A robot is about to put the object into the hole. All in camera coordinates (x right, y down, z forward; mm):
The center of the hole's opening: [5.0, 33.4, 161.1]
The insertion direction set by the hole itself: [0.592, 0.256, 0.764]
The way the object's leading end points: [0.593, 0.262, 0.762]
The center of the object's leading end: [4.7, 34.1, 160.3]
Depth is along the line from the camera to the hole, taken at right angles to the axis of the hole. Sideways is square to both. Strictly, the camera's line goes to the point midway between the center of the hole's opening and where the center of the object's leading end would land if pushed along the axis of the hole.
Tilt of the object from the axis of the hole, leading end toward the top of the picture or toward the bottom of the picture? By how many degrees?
0°

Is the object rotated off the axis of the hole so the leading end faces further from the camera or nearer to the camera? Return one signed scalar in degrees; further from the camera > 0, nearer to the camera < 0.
0

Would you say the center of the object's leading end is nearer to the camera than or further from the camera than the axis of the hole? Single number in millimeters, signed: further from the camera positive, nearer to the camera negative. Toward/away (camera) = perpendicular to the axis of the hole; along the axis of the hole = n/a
-0.3

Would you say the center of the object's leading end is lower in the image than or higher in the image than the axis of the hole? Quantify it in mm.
0.9 mm lower
